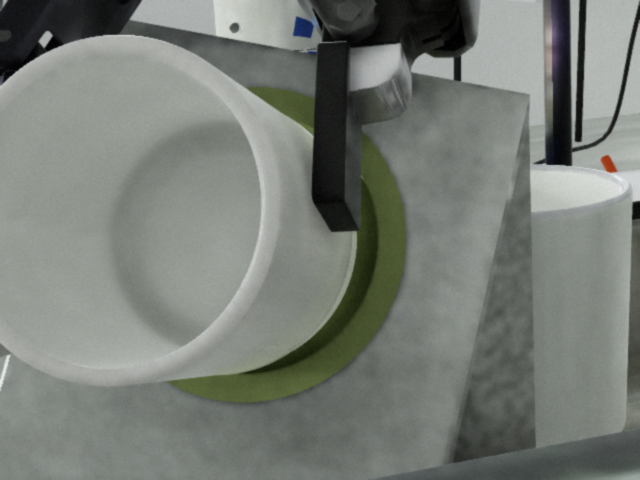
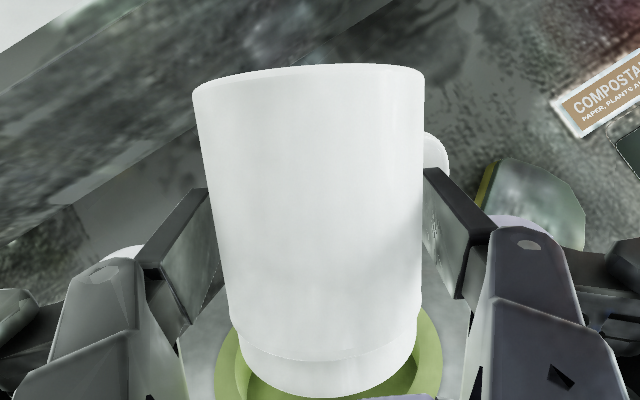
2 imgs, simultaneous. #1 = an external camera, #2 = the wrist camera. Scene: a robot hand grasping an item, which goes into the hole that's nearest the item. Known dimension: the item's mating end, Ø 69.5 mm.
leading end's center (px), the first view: [234, 240]
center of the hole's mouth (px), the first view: [246, 241]
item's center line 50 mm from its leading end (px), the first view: [169, 224]
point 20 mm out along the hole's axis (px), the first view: [229, 227]
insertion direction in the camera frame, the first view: [0.16, 0.17, 0.97]
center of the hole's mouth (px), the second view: [325, 337]
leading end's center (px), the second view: [327, 322]
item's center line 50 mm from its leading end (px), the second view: [317, 199]
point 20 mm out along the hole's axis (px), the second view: [318, 296]
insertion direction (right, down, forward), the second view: [0.14, 0.93, 0.34]
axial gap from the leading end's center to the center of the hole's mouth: 6.5 mm
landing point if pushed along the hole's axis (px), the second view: [329, 335]
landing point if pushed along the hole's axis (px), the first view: [240, 244]

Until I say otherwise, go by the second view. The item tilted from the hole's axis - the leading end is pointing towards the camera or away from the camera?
towards

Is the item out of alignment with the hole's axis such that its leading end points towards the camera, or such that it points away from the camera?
towards

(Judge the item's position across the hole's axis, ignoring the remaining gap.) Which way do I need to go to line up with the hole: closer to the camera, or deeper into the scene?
Closer to the camera.

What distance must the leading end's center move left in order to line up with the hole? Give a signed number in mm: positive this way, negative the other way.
1.8

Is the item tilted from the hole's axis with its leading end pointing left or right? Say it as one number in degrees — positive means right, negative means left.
-4
